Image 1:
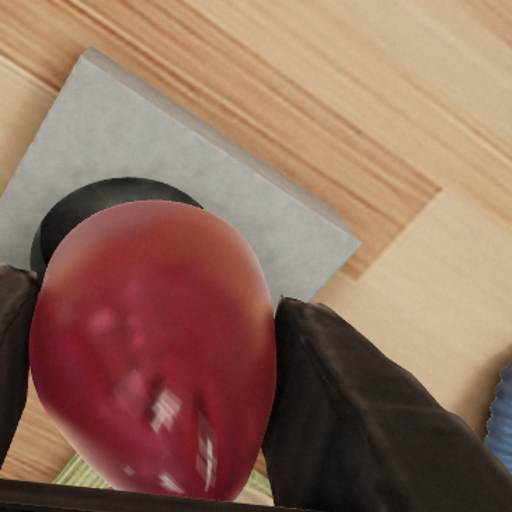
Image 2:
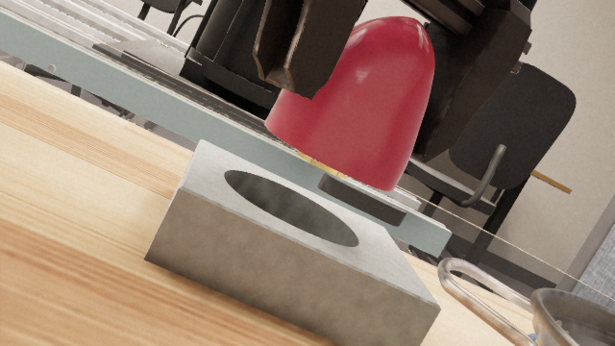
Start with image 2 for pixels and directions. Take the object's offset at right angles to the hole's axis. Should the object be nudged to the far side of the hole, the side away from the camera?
No
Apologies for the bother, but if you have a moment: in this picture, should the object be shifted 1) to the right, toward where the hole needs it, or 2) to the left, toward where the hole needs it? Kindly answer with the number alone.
2
